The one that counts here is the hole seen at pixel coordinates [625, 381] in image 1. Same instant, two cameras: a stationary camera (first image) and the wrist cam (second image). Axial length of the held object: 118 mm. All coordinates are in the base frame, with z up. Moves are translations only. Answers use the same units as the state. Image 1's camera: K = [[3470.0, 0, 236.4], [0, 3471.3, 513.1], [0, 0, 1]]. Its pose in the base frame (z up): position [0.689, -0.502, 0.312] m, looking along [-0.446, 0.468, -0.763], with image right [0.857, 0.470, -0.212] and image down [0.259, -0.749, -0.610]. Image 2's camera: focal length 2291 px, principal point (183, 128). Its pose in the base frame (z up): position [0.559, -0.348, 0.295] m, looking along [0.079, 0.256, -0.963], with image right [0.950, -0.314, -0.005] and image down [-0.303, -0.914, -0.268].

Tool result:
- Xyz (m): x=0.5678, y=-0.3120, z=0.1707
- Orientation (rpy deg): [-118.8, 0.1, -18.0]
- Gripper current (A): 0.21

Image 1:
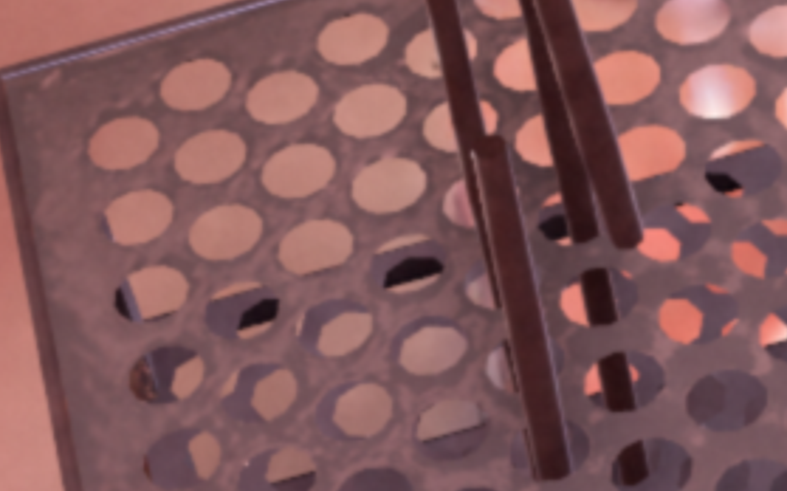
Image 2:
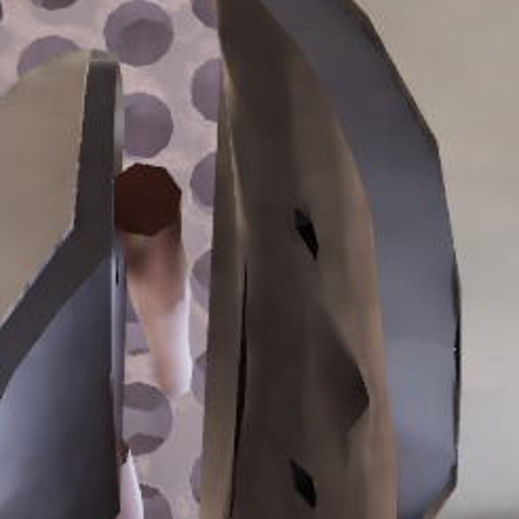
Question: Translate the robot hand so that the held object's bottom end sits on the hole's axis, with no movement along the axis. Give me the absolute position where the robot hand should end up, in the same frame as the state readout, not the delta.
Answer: x=0.5636, y=-0.3108, z=0.1707
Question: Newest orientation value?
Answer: [-118.8, 0.1, -18.0]
